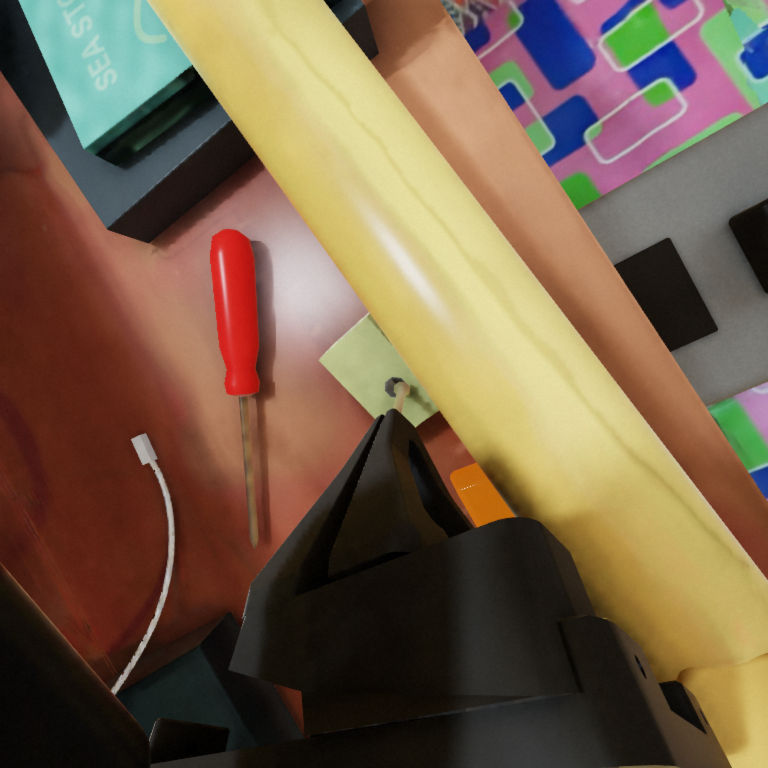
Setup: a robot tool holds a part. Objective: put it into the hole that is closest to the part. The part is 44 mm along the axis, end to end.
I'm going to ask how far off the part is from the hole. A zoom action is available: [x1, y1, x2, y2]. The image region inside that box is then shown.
[350, 350, 450, 450]
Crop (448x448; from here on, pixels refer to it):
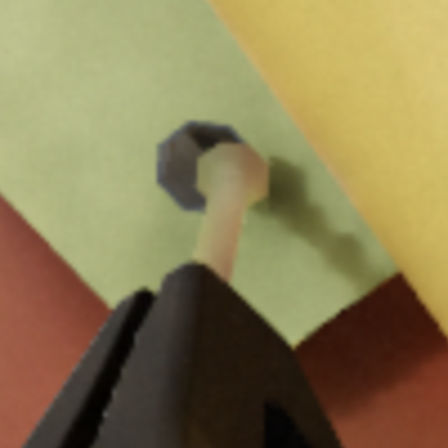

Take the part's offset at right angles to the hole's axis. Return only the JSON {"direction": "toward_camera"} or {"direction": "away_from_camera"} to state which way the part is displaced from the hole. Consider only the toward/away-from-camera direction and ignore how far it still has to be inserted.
{"direction": "toward_camera"}

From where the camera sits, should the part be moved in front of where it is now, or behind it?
behind

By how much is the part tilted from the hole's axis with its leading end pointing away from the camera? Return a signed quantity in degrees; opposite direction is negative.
-4.8

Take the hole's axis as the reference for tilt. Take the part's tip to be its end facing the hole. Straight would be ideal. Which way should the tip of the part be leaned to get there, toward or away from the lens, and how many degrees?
Away from the lens, 4.8°
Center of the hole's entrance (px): (206, 168)
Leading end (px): (233, 170)
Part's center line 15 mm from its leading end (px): (217, 244)
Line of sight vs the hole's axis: 24.3°
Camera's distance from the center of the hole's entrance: 17.7 cm
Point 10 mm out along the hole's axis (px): (195, 207)
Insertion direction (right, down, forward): [0.14, -0.39, 0.91]
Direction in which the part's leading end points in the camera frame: [0.15, -0.46, 0.87]
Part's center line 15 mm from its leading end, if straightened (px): (219, 232)
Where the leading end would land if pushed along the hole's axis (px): (236, 158)
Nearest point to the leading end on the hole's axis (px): (202, 180)
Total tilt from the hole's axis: 4.8°
